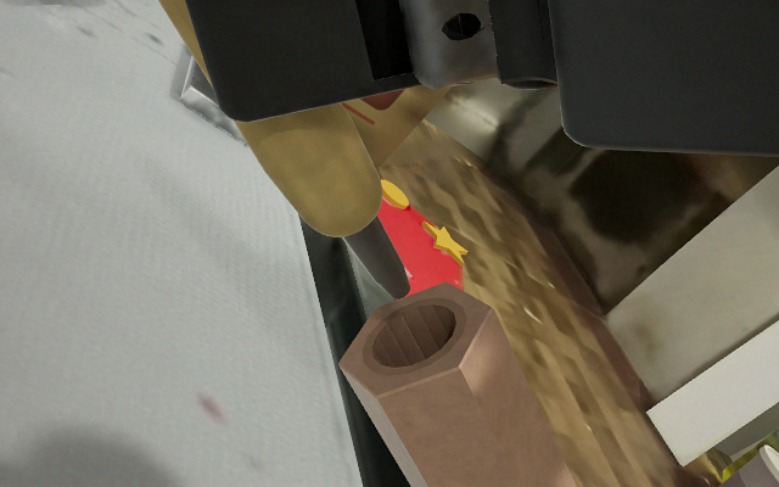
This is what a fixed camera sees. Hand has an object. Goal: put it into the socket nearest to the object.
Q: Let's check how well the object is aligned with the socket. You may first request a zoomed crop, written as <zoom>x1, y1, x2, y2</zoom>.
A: <zoom>180, 60, 570, 450</zoom>
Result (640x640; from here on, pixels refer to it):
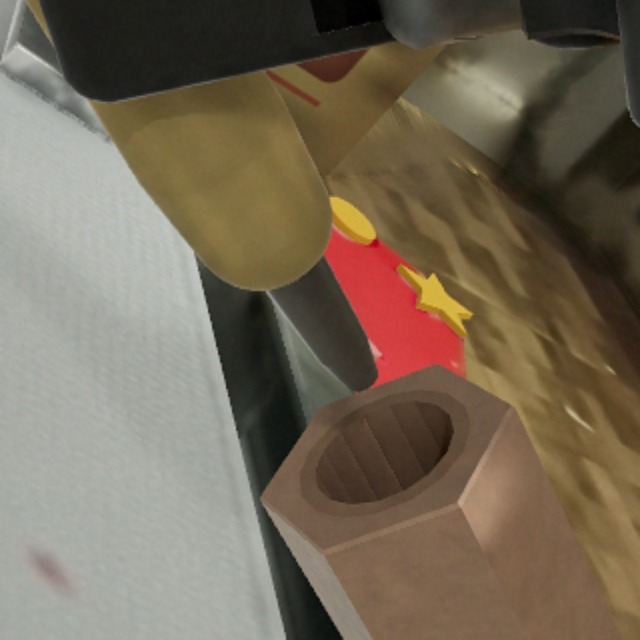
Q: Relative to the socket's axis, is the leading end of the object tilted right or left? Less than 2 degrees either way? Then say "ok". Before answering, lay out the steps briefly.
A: Leading end at (364, 382)
30 mm back along its center line: (221, 157)
If it were straight, that would be at (241, 147)
The difference has a component of 22.3 px left
At about 10.39 px/mm, that's 22.3 / 10.39 = 2.1 mm
Its back end leans asin(2.1 / 30) = 4° that way, so its leading end points right
Final answer: Right
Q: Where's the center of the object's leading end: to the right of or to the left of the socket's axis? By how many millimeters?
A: Right, 1.7 mm
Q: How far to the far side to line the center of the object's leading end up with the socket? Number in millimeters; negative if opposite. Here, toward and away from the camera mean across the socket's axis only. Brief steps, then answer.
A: Leading end at (364, 382), socket at (383, 451)
Gap along the axis ≈ 11.4 mm
Pushed straight in, it lands at (405, 460)
Its miss has a component of 18.9 px to the near side
Scale that way ≈ 5.17 px/mm
Offset = 18.9 / 5.17 = 3.7 mm
Final answer: 3.7
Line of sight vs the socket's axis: 56 degrees
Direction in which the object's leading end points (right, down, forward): [0.47, 0.75, 0.47]
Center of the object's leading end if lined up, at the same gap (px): (342, 373)
